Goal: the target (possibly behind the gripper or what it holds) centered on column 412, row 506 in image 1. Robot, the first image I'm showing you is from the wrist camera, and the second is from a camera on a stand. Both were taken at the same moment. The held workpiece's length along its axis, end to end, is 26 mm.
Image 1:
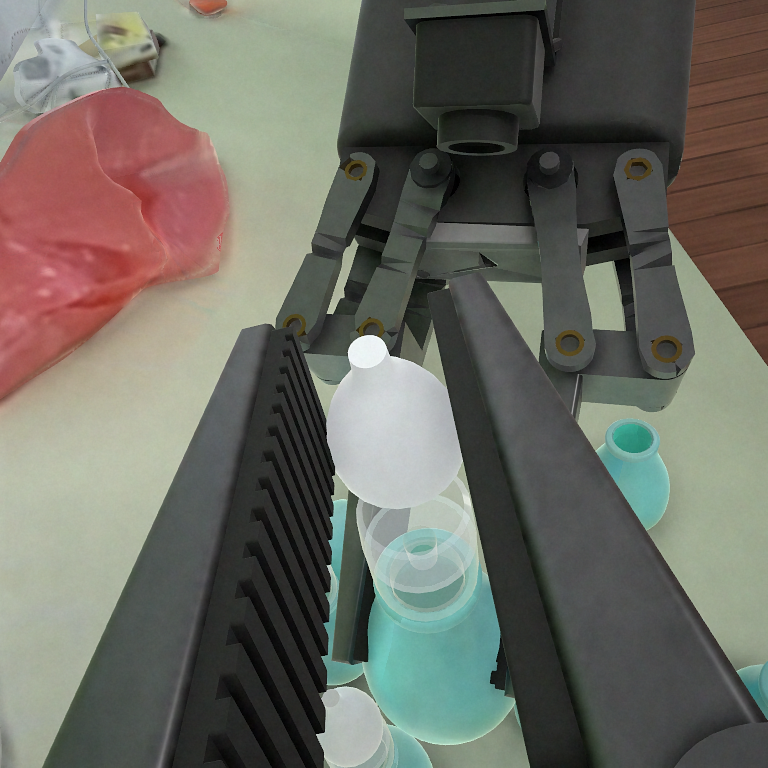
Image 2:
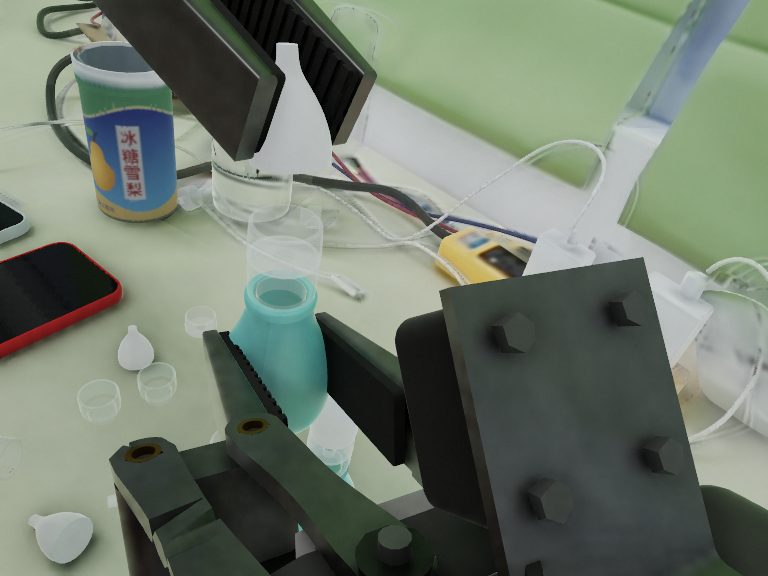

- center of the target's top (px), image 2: (286, 222)
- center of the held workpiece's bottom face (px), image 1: (399, 446)
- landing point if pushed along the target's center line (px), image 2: (285, 221)
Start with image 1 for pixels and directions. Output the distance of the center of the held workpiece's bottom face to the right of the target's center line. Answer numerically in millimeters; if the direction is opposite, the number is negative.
0.0
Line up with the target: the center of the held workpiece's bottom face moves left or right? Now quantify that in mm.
0.0 mm
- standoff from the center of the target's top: 16.9 mm
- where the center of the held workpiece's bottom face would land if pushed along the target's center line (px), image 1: (413, 508)
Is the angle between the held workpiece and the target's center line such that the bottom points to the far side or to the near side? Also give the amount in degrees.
12° to the far side
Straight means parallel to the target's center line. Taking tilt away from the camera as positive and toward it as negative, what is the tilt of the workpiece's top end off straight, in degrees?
-12°
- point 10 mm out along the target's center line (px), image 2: (289, 188)
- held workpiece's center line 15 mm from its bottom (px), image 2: (288, 96)
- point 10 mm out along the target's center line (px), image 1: (404, 471)
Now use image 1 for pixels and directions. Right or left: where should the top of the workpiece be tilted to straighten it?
right
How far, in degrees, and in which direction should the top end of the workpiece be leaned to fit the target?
2° to the right
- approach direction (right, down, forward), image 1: [0.15, 0.67, 0.73]
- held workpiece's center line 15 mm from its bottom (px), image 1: (382, 397)
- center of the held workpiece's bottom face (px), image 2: (290, 162)
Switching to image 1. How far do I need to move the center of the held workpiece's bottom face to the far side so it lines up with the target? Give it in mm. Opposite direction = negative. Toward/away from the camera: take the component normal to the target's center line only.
0.4
